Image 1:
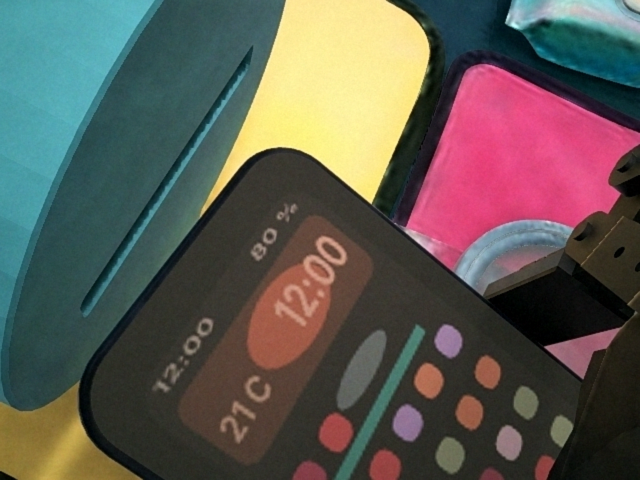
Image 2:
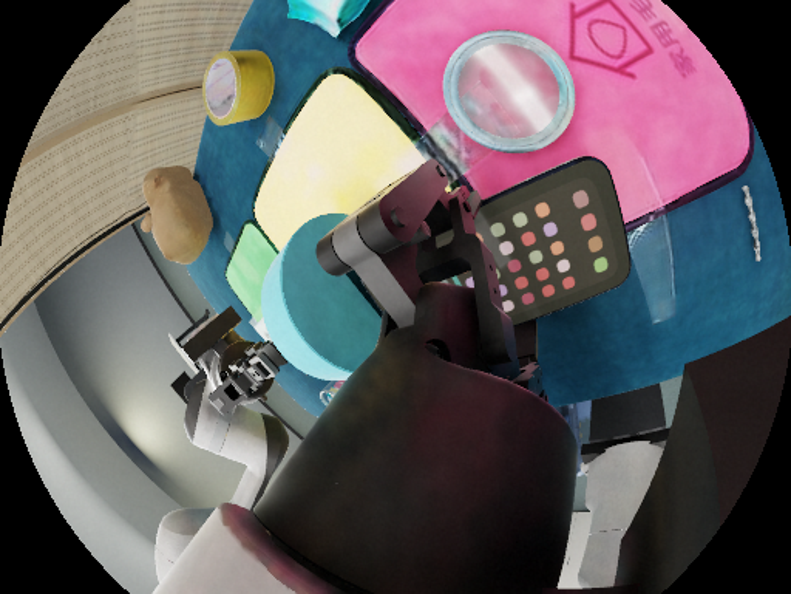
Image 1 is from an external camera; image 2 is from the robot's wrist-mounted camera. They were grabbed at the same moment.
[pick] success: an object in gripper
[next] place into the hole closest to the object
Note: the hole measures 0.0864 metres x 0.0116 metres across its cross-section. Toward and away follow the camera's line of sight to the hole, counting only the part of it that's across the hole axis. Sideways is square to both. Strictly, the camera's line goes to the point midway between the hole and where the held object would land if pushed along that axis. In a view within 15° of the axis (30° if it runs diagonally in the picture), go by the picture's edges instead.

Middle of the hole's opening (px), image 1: (176, 169)
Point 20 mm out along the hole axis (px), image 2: (379, 277)
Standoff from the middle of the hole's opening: 12.0 mm
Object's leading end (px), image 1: (171, 253)
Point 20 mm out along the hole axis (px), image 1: (246, 204)
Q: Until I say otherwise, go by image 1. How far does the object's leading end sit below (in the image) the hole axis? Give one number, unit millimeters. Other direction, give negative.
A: 18.8
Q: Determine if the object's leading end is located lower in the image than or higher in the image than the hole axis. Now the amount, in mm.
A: Lower, 18.8 mm
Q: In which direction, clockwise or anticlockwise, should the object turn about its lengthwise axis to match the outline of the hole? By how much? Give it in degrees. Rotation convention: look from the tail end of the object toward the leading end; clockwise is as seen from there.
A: Clockwise, 1°
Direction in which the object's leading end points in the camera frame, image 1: [-0.77, -0.61, -0.18]
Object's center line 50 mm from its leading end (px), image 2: (446, 290)
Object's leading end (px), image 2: (386, 314)
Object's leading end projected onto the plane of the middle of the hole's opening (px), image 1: (124, 229)
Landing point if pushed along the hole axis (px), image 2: (376, 318)
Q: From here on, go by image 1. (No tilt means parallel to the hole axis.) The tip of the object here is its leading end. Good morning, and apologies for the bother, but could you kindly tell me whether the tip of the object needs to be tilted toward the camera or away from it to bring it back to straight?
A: Away
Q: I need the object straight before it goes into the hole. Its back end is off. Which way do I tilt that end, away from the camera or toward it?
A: Toward the camera.
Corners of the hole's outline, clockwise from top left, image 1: (254, 41), (249, 67), (85, 319), (78, 306)
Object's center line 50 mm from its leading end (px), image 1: (340, 378)
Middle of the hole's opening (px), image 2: (363, 287)
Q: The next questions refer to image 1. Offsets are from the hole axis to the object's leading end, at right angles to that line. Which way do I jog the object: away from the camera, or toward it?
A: away
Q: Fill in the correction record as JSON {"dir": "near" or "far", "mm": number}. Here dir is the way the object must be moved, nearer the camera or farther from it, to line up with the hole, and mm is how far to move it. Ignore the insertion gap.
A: {"dir": "far", "mm": 18.1}
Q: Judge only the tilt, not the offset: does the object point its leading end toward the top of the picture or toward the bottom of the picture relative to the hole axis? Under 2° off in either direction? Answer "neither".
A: Up
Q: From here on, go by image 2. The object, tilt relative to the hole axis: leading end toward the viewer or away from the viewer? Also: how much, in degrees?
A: Toward, 14°
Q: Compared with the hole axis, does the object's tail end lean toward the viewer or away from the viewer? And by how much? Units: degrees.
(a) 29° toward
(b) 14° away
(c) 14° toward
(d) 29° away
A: b
